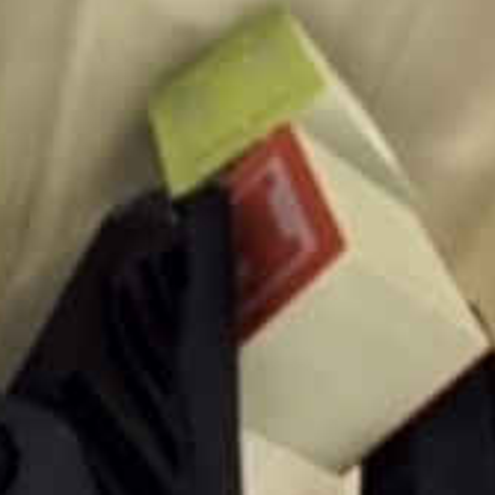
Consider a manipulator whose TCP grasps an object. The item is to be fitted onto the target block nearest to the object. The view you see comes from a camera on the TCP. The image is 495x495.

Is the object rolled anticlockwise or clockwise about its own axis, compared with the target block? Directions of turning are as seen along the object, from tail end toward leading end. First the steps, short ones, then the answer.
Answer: Across its leading end, its midline runs from [224, 294] to [355, 169]
Matched to the target block, that would run from [213, 286] to [366, 179]
So it's rolled about 11° anticlockwise
Final answer: Anticlockwise
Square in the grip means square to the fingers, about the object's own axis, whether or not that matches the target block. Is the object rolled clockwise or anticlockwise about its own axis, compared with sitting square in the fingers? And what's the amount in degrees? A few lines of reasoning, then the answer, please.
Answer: Across its leading end, its midline runs from [224, 294] to [355, 169]
Square in the fingers, that would run from [234, 299] to [346, 163]
So it's rolled about 8° clockwise
Final answer: Clockwise, 8°
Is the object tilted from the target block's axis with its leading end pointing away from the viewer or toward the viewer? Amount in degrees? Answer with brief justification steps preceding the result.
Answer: Leading end at [289, 233]
20 mm back along its center line: [324, 324]
If it were straight, that would be at [326, 325]
The difference has a component of 2.2 px toward the viewer
At about 5.11 px/mm, that's 2.2 / 5.11 = 0.4 mm
Its tail end leans asin(0.4 / 20) = 1° that way, so its leading end points away from the viewer
Final answer: Away, 1°
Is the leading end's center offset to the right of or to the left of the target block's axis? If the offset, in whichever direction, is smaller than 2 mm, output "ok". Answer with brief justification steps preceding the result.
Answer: Leading end at [289, 233], target block at [302, 201]
Gap along the axis ≈ 6.0 mm
Pushed straight on, it lands at [279, 209]
Its miss has a component of 24.9 px to the left
Scale that way ≈ 6.36 px/mm
Offset = 24.9 / 6.36 = 3.9 mm
Final answer: Left
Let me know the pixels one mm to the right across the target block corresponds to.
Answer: 6.4
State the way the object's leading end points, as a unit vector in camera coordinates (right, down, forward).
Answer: [-0.22, -0.49, 0.84]
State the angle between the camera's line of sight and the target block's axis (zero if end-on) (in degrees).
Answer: 41°
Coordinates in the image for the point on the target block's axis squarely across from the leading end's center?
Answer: [313, 225]
